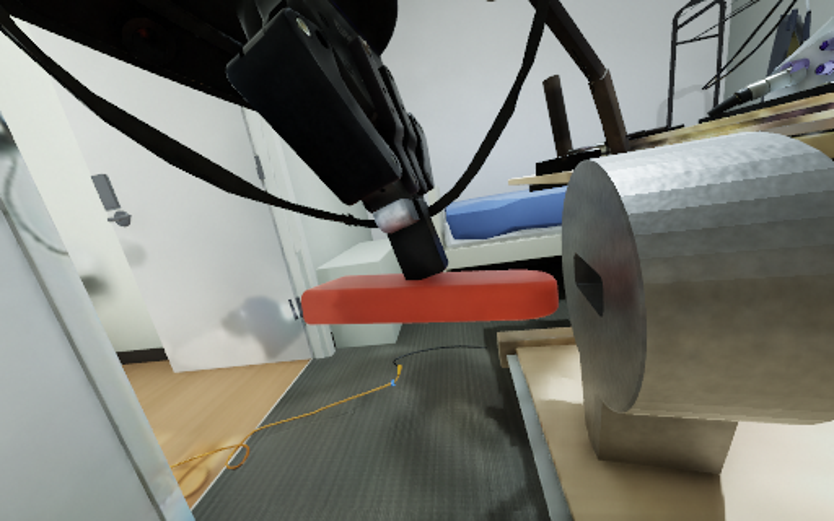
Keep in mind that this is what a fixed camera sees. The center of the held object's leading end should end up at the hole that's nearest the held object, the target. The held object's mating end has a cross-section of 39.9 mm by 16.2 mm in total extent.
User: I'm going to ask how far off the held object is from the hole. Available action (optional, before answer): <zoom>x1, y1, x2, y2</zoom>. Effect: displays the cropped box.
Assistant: <zoom>300, 80, 700, 480</zoom>
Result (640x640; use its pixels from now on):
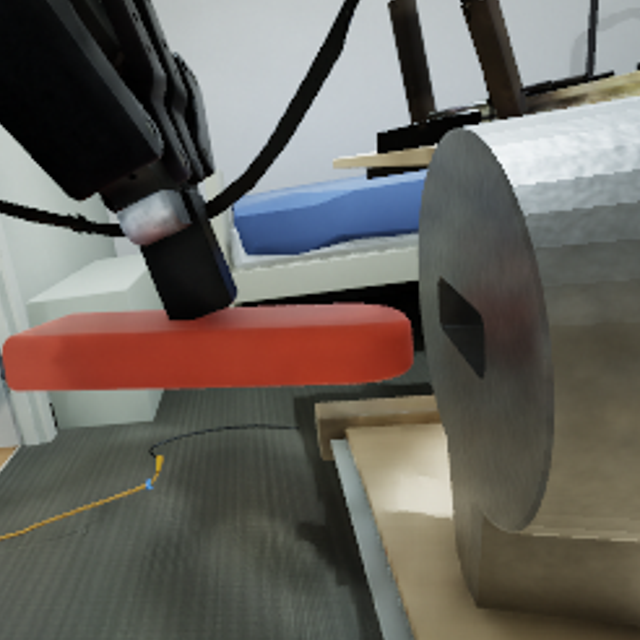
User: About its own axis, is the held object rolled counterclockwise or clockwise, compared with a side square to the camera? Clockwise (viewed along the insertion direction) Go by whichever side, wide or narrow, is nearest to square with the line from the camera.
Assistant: Clockwise
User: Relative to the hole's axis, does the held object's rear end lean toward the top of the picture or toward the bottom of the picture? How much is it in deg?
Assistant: Up, 1°
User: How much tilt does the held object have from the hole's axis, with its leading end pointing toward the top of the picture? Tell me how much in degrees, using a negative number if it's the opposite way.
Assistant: -1
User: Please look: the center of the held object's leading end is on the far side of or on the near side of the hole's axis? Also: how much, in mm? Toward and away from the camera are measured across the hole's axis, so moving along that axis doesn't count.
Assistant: Unclear from this view: probably between 5.0 mm to the near side and 7.0 mm to the far side. I'd look again from closer, or from another side.
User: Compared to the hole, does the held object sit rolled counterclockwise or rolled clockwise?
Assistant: Counterclockwise
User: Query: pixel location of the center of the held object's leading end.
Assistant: (410, 337)
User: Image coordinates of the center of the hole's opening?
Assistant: (458, 321)
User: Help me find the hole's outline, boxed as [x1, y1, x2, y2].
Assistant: [438, 276, 485, 379]
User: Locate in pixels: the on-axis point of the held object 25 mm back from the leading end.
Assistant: (315, 340)
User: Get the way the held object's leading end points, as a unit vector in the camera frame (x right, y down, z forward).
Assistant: [0.95, -0.07, -0.30]
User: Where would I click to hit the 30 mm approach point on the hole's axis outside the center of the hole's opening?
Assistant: (342, 328)
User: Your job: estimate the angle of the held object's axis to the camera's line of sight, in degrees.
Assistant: 81°
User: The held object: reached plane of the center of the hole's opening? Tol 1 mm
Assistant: No
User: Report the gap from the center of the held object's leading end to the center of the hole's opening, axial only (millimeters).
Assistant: 12.7 mm
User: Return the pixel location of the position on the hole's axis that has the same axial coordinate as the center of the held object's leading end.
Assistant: (407, 324)
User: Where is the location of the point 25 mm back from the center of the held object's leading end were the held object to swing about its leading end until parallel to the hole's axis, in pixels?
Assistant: (315, 342)
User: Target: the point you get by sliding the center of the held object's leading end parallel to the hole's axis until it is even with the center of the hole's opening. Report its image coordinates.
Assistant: (462, 334)
